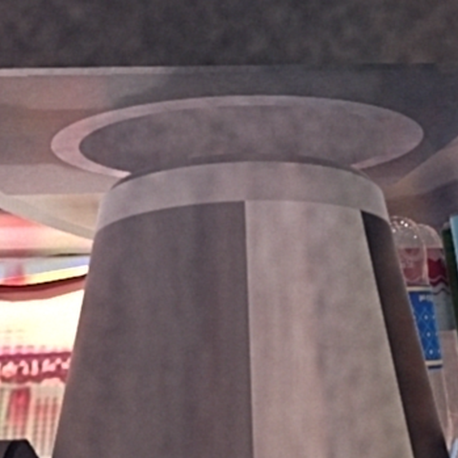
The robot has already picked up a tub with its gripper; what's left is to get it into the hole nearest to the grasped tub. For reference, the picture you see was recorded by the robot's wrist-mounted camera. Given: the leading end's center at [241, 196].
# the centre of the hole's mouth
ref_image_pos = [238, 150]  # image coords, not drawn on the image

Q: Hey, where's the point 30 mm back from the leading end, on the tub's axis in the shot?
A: [247, 386]
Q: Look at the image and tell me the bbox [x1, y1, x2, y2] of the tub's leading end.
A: [105, 151, 377, 228]
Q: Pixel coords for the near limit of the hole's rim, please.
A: [236, 105]
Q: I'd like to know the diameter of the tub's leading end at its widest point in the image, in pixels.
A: 273 px
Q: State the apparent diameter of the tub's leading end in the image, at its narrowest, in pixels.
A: 76 px
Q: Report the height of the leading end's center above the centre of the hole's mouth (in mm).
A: 8 mm
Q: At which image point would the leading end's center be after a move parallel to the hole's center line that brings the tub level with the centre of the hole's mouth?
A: [240, 150]
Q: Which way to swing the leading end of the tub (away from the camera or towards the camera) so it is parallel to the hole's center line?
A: Towards
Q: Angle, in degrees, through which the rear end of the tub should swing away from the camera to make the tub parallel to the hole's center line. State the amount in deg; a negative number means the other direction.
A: +6.1
